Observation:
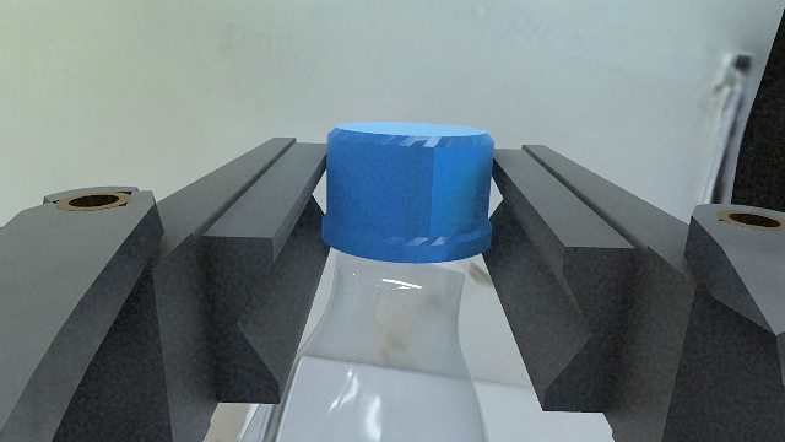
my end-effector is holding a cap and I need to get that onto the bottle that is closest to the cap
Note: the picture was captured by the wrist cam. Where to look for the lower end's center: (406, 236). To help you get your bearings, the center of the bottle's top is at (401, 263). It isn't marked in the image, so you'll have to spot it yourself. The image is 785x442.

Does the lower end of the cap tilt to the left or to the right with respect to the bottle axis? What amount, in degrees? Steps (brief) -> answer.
Lower end at (406, 236)
20 mm back along its center line: (410, 132)
If it were straight, that would be at (422, 133)
The difference has a component of 11.9 px to the left
At about 5.37 px/mm, that's 11.9 / 5.37 = 2.2 mm
Its rear end leans asin(2.2 / 20) = 6° that way, so its lower end points to the right
So: right, 6 deg
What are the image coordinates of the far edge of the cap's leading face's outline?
(409, 215)
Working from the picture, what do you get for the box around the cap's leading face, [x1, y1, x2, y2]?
[321, 215, 490, 264]
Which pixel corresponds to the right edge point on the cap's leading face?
(490, 240)
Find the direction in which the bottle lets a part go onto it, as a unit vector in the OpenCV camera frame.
[-0.15, 0.96, 0.25]
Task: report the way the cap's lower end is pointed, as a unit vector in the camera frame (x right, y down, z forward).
[-0.03, 0.97, 0.26]
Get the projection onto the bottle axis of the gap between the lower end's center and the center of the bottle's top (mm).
5.5 mm
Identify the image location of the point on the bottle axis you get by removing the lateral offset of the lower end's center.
(405, 236)
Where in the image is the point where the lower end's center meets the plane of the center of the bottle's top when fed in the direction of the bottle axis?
(401, 262)
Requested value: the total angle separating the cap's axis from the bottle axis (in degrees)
6 deg
